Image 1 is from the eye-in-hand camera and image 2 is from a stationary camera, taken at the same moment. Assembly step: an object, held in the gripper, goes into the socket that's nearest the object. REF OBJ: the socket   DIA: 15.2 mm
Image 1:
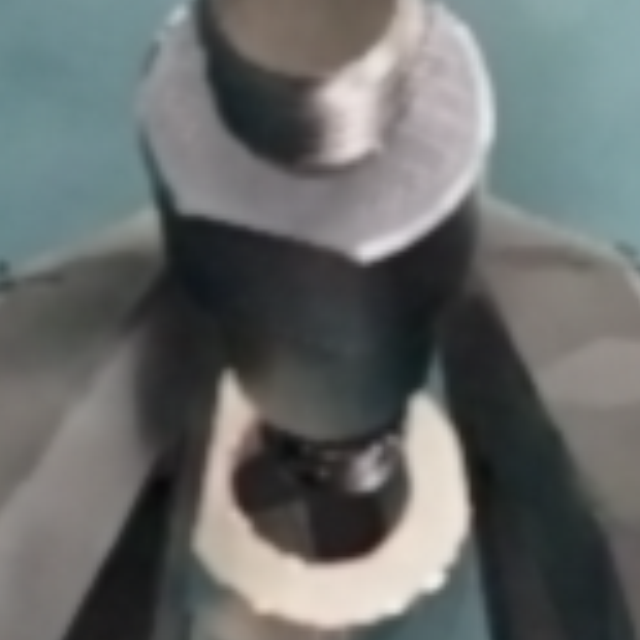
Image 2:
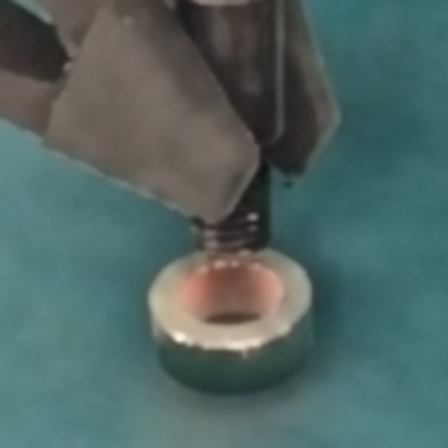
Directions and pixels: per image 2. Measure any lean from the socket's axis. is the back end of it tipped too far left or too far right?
right
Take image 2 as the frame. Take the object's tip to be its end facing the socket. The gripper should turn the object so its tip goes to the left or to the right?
So the tip goes to the right.
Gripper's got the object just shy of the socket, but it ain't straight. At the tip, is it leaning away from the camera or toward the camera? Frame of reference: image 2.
Toward
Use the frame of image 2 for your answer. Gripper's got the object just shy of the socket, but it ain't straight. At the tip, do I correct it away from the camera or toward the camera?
Away
